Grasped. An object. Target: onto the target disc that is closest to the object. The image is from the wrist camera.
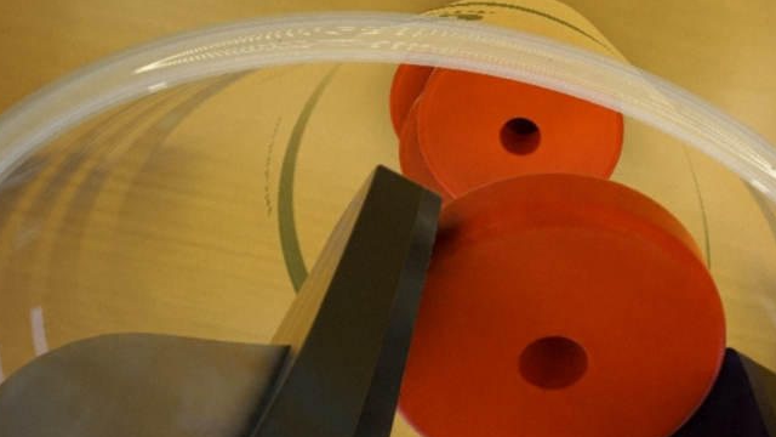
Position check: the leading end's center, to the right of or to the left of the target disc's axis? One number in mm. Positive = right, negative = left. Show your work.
Leading end at (550, 308), target disc at (520, 137)
Gap along the axis ≈ 47.4 mm
Pushed straight on, it lands at (557, 139)
Its miss has a component of 37.2 px right
Scale that way ≈ 5.51 px/mm
Offset = 37.2 / 5.51 = 6.8 mm
So: 6.8
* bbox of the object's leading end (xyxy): [388, 166, 707, 421]
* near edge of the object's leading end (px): (568, 166)
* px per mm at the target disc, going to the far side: 5.0
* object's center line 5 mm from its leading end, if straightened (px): (549, 337)
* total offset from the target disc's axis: 6.8 mm
